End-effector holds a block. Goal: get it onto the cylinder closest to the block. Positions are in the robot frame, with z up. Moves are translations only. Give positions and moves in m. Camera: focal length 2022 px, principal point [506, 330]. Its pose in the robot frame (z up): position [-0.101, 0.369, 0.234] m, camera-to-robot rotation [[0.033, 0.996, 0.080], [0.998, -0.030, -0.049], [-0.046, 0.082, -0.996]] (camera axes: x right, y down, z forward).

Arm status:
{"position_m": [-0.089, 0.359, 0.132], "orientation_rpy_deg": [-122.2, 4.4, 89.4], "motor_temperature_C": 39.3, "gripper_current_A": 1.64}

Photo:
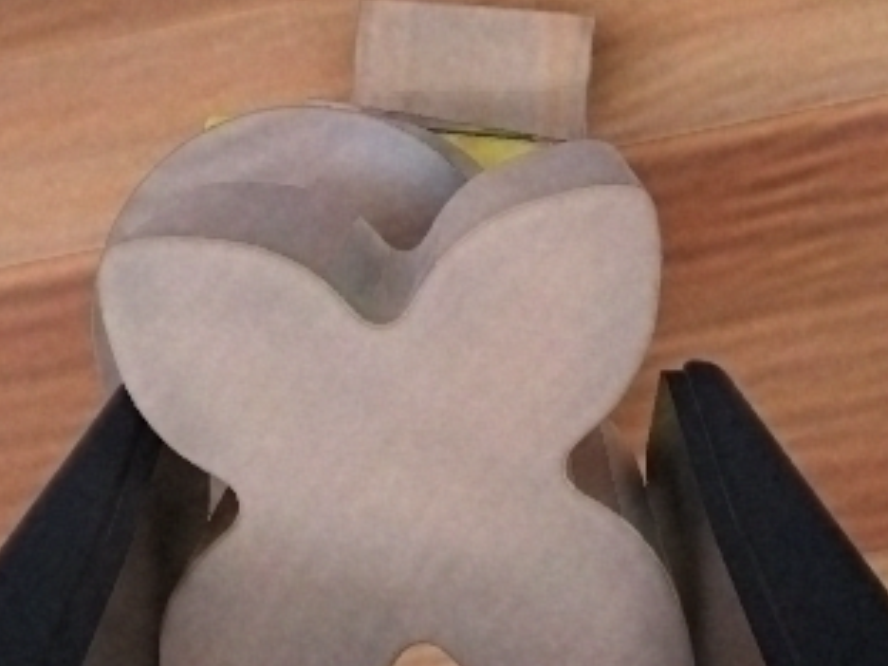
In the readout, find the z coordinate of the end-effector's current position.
0.132

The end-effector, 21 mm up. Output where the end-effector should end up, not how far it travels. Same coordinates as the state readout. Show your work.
Now at [-0.089, 0.359, 0.132]
Move by [0.000, 0.000, 0.021]
x: -0.089 + 0.000 = -0.089
y: 0.359 + 0.000 = 0.359
z: 0.132 + 0.021 = 0.153
Answer: [-0.089, 0.359, 0.153]
